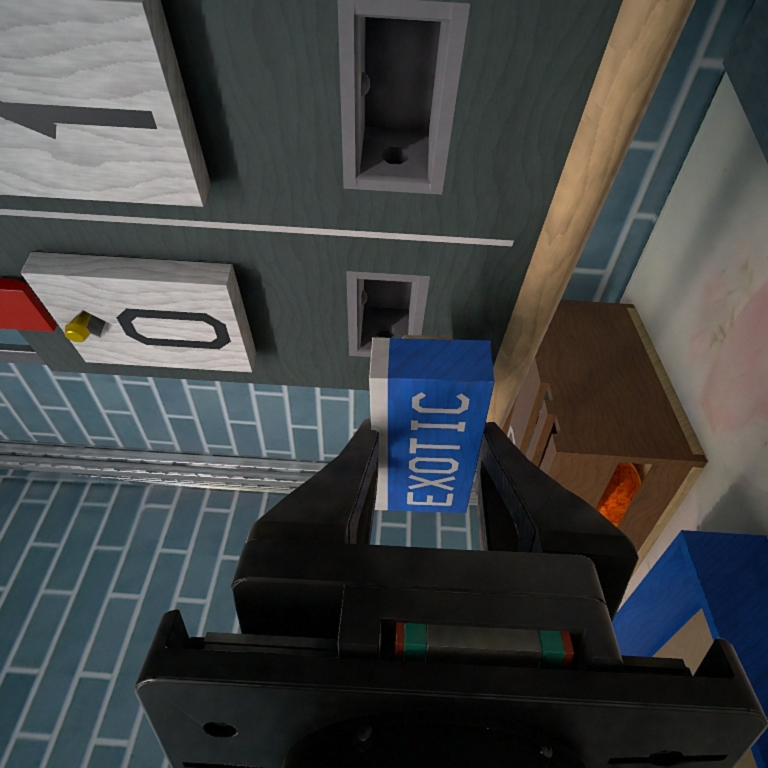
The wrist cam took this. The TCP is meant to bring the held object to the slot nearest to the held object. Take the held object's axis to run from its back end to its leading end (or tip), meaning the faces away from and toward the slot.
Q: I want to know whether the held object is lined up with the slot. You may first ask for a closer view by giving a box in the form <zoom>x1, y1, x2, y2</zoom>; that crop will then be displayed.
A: <zoom>230, 220, 510, 500</zoom>
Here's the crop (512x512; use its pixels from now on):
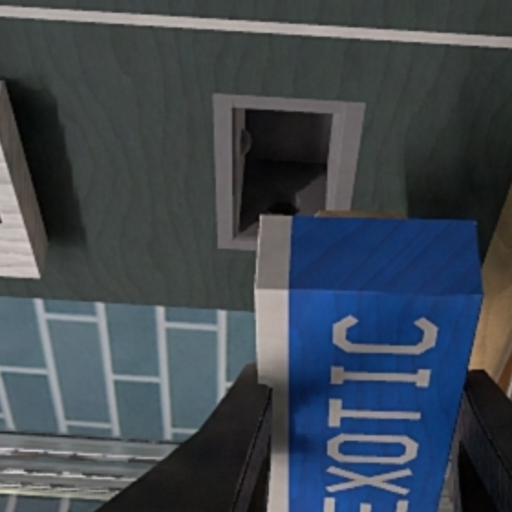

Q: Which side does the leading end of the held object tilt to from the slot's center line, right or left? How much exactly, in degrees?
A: 0.4 degrees left

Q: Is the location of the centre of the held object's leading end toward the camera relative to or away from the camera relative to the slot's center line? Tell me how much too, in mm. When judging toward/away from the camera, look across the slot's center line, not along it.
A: 5 mm away

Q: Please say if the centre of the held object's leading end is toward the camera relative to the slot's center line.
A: no

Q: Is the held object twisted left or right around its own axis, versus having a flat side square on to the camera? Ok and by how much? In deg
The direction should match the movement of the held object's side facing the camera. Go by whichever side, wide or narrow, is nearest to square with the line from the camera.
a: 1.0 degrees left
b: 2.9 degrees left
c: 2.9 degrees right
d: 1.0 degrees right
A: c

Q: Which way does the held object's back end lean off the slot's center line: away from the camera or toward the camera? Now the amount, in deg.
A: 9.0 degrees toward

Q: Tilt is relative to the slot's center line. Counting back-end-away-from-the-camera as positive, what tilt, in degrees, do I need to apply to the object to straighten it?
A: 9.0 degrees

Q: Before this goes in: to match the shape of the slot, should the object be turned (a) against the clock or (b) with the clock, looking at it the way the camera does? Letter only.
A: b

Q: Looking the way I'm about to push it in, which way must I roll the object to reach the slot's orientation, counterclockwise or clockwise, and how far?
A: Clockwise, 2.5°.
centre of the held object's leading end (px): [356, 278]
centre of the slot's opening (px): [284, 182]
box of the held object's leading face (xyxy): [313, 207, 405, 339]
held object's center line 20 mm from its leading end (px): [356, 358]
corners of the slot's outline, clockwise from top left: [233, 109], [342, 115], [326, 244], [235, 238]
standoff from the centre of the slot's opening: 19 mm
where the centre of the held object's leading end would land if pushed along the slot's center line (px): [357, 199]
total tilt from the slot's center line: 9.0 degrees
